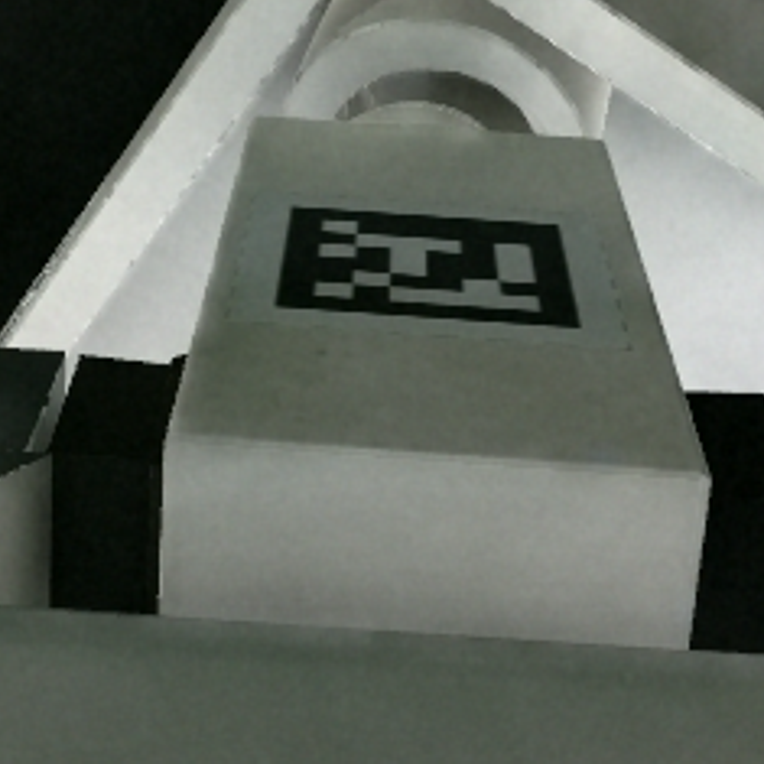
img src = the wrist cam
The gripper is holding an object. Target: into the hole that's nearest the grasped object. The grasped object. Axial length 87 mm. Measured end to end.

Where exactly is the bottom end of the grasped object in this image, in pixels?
[414, 195]
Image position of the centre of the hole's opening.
[438, 173]
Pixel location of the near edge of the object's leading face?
[442, 101]
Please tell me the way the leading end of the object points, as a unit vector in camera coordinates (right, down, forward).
[0.04, -0.31, 0.95]
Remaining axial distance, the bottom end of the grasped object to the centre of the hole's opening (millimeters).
5 mm
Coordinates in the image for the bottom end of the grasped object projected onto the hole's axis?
[430, 198]
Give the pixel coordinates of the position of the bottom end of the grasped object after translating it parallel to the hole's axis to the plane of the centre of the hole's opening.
[422, 170]
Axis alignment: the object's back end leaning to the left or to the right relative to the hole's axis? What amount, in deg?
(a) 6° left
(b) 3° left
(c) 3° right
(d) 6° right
d
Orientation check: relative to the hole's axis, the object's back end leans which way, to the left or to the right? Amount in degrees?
6° right
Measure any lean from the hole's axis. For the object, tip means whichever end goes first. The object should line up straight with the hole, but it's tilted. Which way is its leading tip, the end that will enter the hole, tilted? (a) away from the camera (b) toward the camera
a
